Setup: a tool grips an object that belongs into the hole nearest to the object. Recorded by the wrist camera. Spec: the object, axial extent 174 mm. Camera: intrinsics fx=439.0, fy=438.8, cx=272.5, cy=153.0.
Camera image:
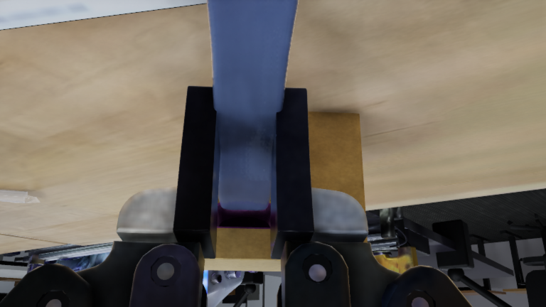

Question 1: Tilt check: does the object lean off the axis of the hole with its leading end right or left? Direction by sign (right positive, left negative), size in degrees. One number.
-0.2

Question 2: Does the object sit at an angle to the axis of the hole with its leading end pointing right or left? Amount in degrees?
0.2° left

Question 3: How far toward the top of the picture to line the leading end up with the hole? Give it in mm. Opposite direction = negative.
-2

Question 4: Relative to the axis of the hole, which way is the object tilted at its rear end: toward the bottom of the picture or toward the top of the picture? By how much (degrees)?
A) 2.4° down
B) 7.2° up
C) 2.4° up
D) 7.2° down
B

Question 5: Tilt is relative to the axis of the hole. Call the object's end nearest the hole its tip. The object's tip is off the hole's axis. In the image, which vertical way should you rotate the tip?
Up

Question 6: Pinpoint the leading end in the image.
(244, 207)

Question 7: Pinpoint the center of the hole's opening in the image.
(245, 213)

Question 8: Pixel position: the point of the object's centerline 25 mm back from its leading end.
(245, 180)

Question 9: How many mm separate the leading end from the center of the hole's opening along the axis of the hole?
Unclear when looking along the axis: roughly 0 to 10 mm. A side view would help.

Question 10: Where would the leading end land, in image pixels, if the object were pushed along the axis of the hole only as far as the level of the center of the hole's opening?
(244, 209)

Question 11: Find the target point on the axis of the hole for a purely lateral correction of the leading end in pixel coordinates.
(245, 211)
